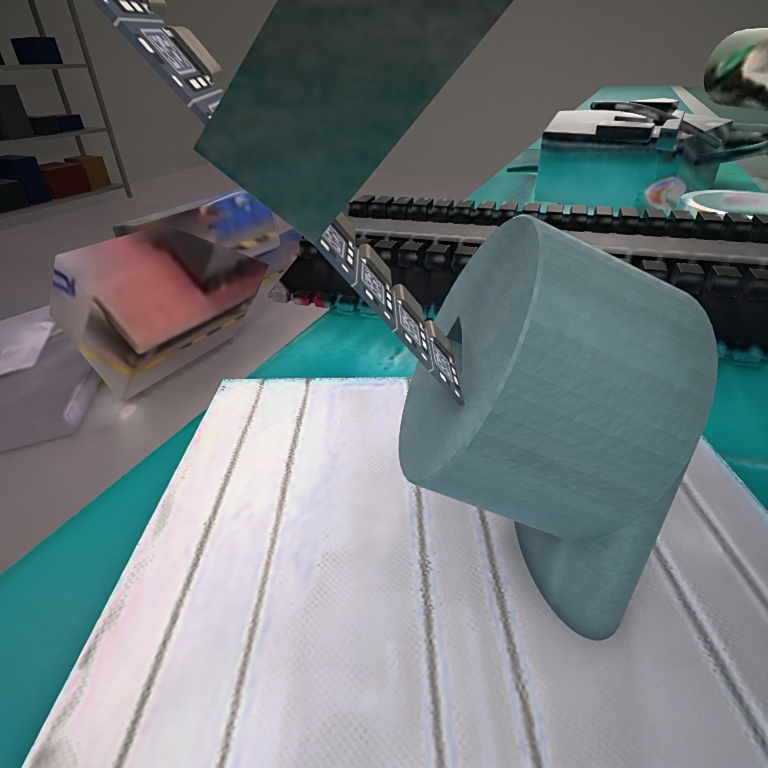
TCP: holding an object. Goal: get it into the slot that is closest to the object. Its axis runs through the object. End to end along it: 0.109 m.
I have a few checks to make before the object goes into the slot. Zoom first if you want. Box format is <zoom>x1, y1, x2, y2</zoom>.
<zoom>180, 110, 580, 510</zoom>
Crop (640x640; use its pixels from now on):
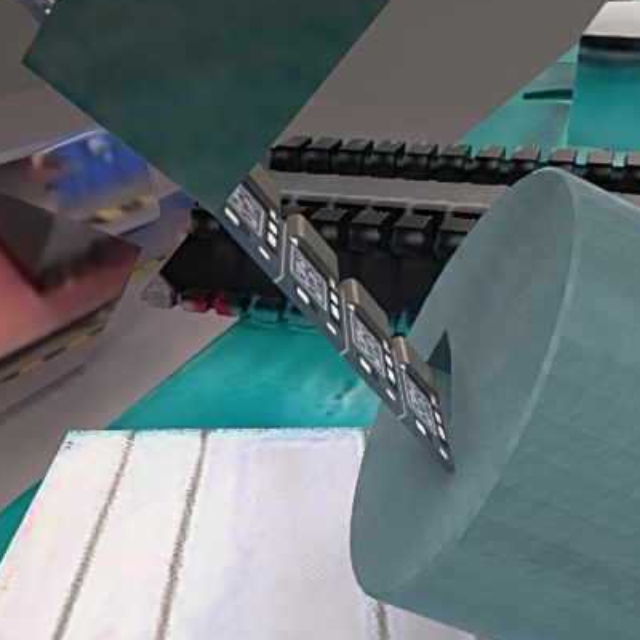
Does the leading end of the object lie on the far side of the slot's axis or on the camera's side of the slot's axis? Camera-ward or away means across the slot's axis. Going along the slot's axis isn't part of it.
Camera's side
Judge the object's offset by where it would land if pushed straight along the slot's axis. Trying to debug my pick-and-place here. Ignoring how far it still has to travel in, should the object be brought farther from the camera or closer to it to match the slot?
Farther
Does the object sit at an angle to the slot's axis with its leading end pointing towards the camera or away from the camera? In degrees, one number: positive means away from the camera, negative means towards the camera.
+18
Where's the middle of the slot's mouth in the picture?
x=441, y=382
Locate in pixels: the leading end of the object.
x=441, y=426
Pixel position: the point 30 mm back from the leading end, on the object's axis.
x=295, y=261
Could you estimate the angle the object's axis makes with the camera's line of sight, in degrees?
56°
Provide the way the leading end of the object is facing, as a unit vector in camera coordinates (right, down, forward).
[0.62, 0.62, 0.48]
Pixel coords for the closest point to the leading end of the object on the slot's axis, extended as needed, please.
x=434, y=379
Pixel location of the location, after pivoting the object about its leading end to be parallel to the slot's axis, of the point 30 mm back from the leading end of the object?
x=228, y=338
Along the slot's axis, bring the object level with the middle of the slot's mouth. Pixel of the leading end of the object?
x=448, y=429
